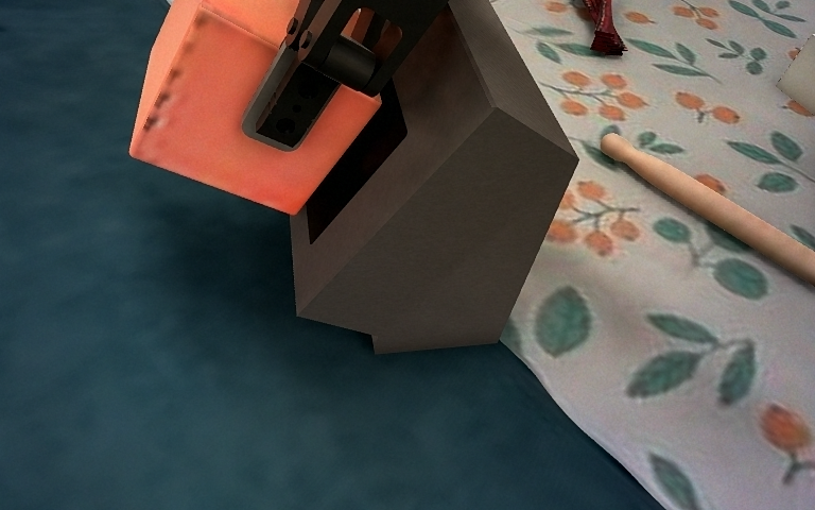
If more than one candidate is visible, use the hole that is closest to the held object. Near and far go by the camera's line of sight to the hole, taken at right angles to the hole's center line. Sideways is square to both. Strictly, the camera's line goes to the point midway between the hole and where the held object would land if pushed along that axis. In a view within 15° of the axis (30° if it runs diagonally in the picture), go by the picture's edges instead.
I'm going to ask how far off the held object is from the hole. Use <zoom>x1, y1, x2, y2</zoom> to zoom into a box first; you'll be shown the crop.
<zoom>110, 0, 470, 360</zoom>
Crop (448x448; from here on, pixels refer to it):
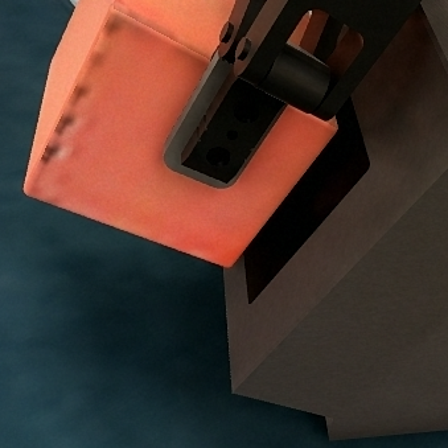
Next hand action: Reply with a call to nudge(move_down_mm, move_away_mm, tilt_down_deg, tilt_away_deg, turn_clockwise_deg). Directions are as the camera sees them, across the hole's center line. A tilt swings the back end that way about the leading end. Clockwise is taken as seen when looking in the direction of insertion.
nudge(6.1, -11.6, 0, -1, 0)
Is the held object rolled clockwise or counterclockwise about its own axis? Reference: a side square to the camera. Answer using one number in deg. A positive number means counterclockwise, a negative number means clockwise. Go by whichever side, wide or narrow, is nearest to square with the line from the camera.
-29
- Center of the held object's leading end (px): (271, 138)
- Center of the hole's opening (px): (291, 167)
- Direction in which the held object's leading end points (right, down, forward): [0.78, 0.29, 0.55]
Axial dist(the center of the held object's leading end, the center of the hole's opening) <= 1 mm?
No
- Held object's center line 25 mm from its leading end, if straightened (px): (207, 105)
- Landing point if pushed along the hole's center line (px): (286, 145)
